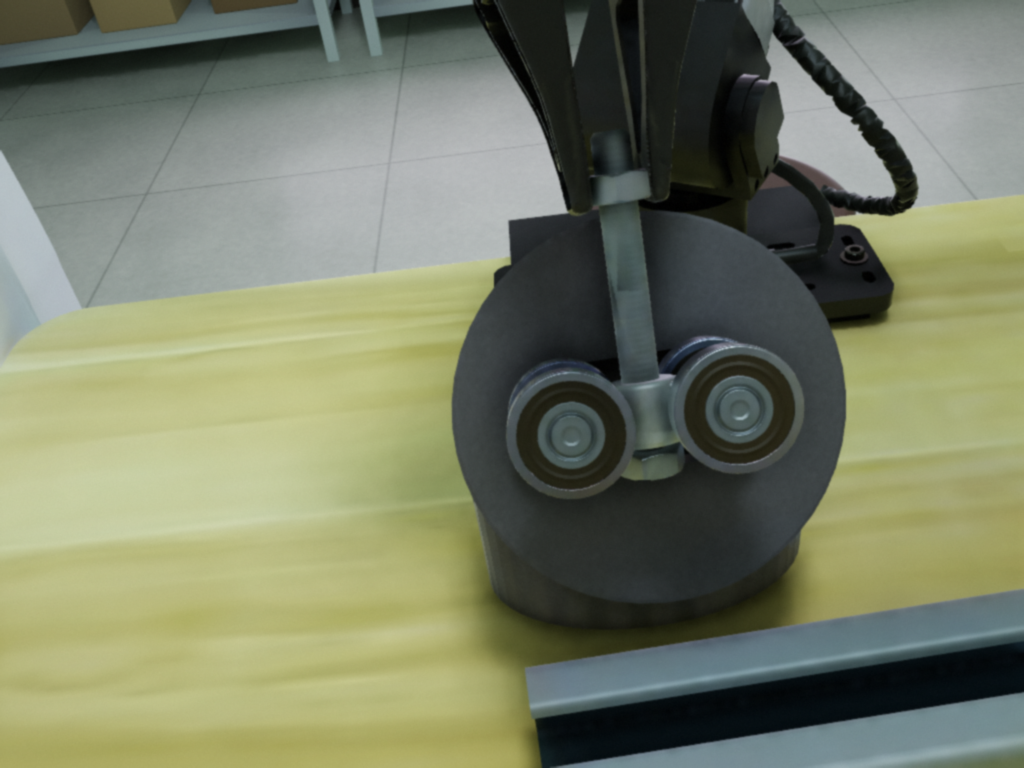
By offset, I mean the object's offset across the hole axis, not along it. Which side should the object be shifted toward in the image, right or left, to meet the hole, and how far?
Right, 4.9 mm
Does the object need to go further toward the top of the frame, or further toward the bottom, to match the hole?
Further toward the bottom
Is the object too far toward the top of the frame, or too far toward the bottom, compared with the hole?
Too far toward the top
